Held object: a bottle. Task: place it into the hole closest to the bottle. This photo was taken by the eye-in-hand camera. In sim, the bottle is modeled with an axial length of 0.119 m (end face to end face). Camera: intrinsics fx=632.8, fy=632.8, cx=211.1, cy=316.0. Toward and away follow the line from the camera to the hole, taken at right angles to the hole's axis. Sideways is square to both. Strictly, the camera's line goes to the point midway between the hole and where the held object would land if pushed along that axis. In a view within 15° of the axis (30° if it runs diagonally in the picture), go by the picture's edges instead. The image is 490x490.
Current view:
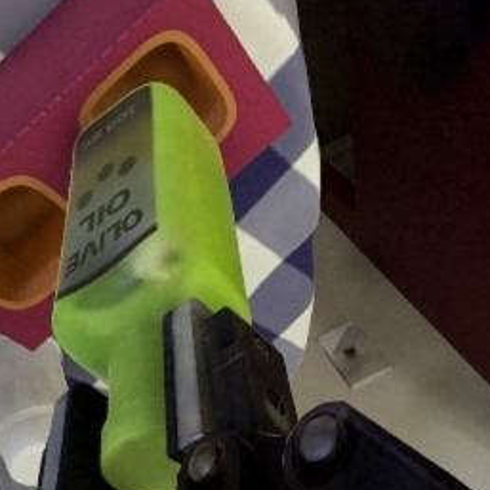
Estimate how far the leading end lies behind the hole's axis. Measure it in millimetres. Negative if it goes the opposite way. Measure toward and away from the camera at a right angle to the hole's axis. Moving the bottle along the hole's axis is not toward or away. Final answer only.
0.2
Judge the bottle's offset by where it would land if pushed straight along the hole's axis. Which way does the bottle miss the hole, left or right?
left
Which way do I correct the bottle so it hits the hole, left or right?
right
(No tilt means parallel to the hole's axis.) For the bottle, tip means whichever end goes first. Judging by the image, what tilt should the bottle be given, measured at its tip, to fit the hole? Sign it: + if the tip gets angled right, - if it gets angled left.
-13°
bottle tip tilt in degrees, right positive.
13
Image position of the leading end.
(148, 151)
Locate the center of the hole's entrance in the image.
(161, 117)
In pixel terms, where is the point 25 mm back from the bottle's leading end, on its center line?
(152, 193)
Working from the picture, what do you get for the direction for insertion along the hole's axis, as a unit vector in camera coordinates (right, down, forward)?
[-0.38, -0.63, 0.68]
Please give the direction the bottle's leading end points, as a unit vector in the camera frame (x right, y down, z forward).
[-0.12, -0.68, 0.72]
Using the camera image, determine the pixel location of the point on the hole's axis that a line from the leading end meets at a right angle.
(173, 132)
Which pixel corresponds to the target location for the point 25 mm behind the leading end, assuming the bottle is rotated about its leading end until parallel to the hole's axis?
(174, 189)
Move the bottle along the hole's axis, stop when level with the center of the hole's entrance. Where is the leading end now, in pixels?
(138, 136)
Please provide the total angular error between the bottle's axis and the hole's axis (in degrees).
15
